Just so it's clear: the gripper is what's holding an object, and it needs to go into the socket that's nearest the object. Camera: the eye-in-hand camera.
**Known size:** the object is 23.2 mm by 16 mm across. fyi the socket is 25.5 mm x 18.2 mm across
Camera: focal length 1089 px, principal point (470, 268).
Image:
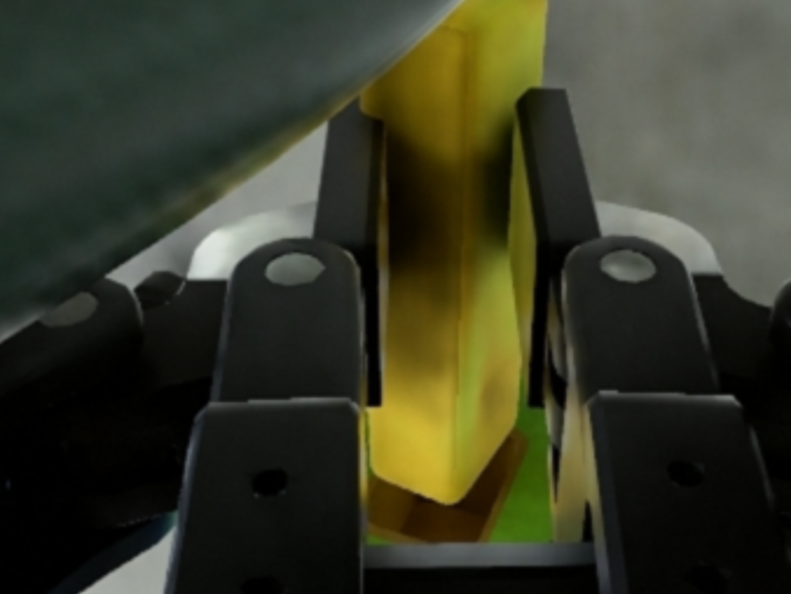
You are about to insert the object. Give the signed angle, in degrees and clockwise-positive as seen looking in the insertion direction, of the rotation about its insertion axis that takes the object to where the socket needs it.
-8°
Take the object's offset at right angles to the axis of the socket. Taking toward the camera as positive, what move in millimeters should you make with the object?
3.0 mm
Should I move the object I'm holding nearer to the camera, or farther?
I should move it nearer.
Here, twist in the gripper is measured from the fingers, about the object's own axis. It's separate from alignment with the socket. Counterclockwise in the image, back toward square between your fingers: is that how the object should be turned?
Yes
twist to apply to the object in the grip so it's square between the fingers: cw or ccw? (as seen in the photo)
ccw
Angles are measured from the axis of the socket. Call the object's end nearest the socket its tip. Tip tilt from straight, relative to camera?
2° toward the camera.
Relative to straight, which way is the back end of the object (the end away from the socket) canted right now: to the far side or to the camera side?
Far side
